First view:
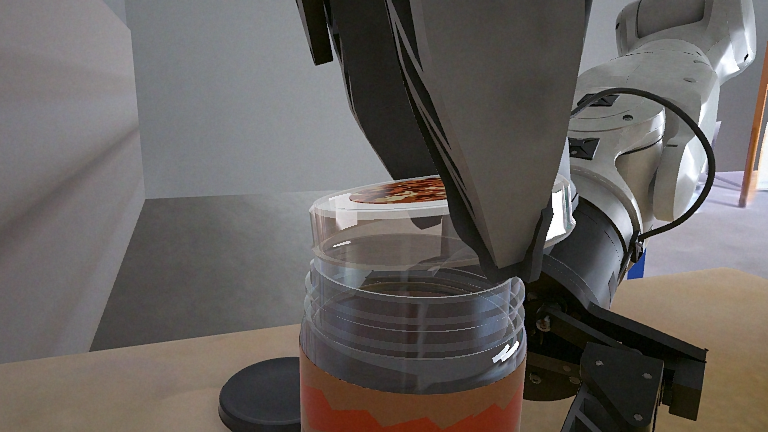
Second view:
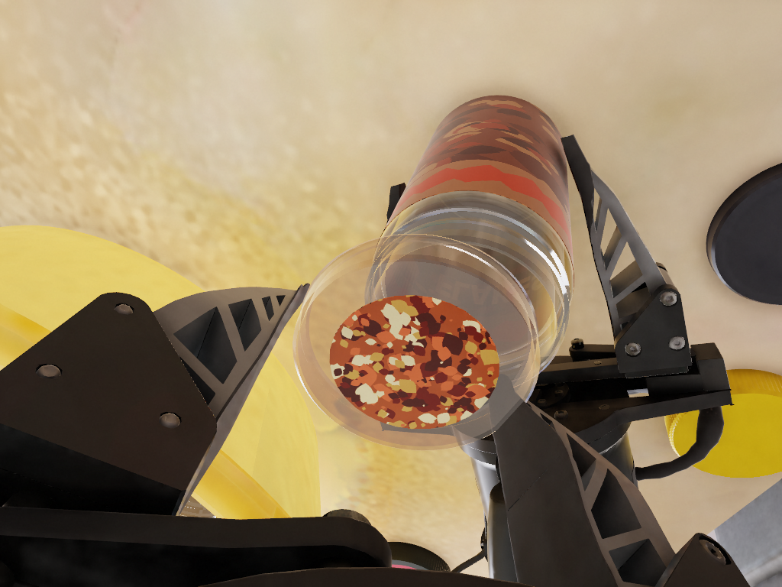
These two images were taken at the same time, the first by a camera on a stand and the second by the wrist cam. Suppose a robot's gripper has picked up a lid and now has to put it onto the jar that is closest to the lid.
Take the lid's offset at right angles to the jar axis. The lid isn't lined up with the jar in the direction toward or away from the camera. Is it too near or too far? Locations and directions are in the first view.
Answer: Too near
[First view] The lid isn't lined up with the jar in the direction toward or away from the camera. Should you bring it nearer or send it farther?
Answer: Farther
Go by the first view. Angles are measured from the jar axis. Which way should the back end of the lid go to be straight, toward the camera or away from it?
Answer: Toward the camera, by 3°.
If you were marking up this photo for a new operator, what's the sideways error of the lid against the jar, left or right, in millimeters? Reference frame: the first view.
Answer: Right, 6 mm
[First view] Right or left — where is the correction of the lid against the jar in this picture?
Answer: Left
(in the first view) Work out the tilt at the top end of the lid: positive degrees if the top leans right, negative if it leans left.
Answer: -8°
